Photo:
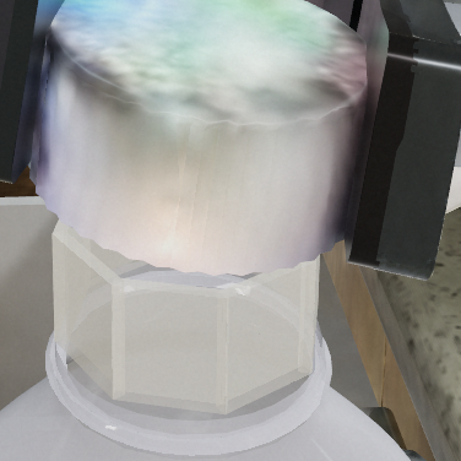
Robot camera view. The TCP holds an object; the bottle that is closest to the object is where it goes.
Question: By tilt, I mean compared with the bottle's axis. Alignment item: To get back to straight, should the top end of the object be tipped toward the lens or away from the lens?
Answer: The top end should be tipped 2° away from the lens.
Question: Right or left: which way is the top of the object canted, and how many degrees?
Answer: Right, 7 degrees
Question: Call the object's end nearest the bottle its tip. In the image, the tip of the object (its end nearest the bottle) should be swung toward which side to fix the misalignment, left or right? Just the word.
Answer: right
